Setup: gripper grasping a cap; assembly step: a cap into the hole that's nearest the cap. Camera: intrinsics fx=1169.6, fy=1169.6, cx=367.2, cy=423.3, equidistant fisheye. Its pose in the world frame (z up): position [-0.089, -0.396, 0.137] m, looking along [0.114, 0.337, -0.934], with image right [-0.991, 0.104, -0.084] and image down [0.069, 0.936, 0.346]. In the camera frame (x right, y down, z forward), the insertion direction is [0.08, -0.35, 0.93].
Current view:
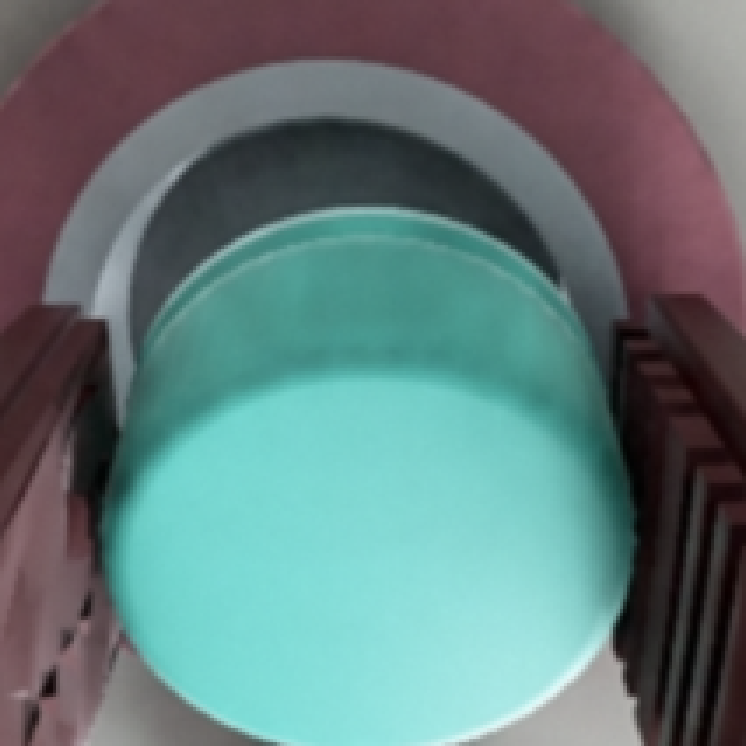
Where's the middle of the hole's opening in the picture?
[327, 365]
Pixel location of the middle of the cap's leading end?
[367, 426]
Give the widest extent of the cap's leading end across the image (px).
470
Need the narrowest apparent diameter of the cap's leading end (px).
394
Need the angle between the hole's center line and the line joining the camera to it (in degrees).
19
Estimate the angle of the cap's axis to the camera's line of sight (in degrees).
33
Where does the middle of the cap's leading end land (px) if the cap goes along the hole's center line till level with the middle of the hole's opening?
[372, 405]
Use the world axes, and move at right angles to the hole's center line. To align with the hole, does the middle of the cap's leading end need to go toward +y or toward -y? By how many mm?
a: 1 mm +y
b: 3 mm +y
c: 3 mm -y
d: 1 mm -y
c
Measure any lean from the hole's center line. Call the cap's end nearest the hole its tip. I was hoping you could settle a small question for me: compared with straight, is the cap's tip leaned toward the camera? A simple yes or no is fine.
Yes
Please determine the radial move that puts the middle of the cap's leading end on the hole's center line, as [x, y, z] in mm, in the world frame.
[2.9, -3.4, 0.0]
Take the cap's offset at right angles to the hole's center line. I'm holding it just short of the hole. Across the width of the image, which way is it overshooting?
To the right.
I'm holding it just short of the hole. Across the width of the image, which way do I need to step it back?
To the left.
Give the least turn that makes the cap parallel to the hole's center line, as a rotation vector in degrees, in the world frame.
[13, 4, 0]
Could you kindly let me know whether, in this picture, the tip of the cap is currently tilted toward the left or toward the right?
The tip is tilted toward the left.
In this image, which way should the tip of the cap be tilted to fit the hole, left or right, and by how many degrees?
Right, 9 degrees
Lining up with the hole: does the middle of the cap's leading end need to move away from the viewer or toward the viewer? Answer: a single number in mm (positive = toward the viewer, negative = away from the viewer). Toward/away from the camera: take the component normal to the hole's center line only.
2
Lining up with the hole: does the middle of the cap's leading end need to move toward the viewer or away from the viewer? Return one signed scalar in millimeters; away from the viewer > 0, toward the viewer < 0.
-2
